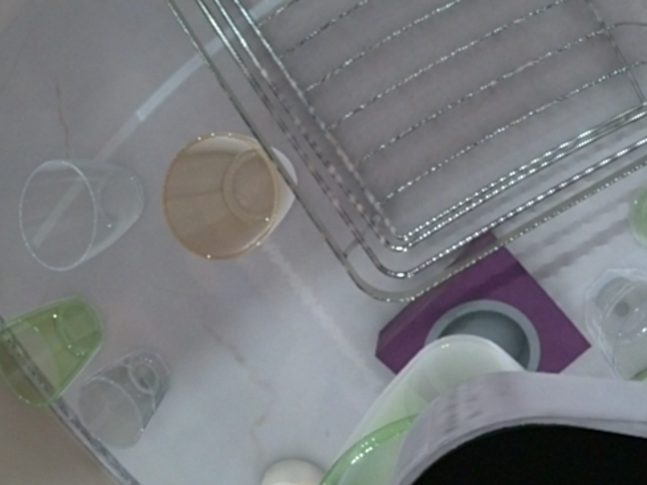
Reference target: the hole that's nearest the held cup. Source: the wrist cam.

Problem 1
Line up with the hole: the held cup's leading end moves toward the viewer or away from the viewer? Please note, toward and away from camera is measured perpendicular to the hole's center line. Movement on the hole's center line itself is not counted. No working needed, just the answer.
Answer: Away
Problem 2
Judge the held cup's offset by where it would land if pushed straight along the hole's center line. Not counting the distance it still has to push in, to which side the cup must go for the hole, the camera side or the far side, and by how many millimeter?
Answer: To the far side, 22.0 mm.
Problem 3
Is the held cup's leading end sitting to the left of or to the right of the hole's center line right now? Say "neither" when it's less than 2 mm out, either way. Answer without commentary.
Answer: Left
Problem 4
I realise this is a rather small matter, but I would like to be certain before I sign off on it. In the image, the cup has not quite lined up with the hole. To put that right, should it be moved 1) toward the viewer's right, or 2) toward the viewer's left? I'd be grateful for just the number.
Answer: 1
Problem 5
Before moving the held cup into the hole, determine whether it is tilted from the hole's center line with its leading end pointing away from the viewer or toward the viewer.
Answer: Away
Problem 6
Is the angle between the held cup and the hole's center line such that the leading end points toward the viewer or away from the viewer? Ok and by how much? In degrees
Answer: 11.1° away
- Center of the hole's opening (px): [482, 356]
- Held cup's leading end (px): [462, 391]
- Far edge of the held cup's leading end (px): [475, 443]
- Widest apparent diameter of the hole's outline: 98 px
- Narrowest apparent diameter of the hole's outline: 88 px
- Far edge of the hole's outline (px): [492, 397]
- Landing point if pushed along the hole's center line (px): [451, 333]
